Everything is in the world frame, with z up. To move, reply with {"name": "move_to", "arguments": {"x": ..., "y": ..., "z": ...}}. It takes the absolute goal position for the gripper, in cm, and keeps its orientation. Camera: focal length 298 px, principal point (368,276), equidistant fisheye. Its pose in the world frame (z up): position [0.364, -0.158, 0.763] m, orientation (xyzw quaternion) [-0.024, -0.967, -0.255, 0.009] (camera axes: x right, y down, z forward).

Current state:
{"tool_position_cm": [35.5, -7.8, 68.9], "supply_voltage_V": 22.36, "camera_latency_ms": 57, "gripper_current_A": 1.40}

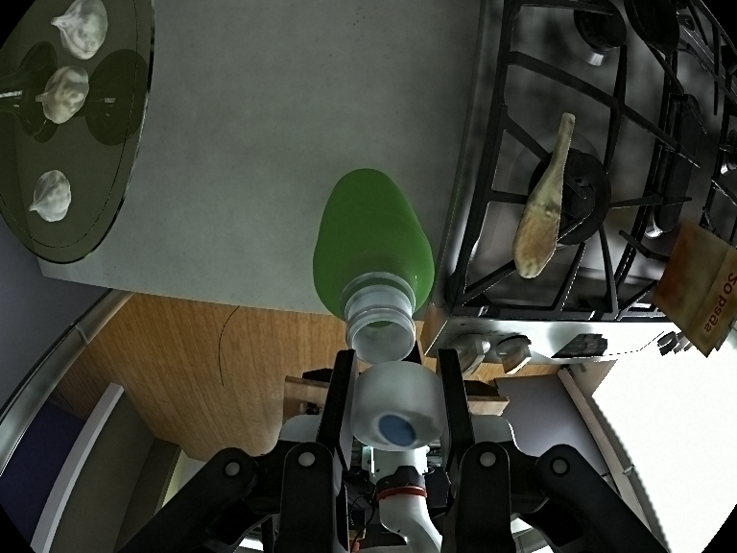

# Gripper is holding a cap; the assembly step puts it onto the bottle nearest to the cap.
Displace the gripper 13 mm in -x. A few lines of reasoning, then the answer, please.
Now at [35.5, -7.8, 68.9]
Move by [-1.3, 0.0, 0.0]
x: 35.5 - 1.3 = 34.2
y: -7.8 + 0.0 = -7.8
z: 68.9 + 0.0 = 68.9
=> {"name": "move_to", "arguments": {"x": 34.2, "y": -7.8, "z": 68.9}}
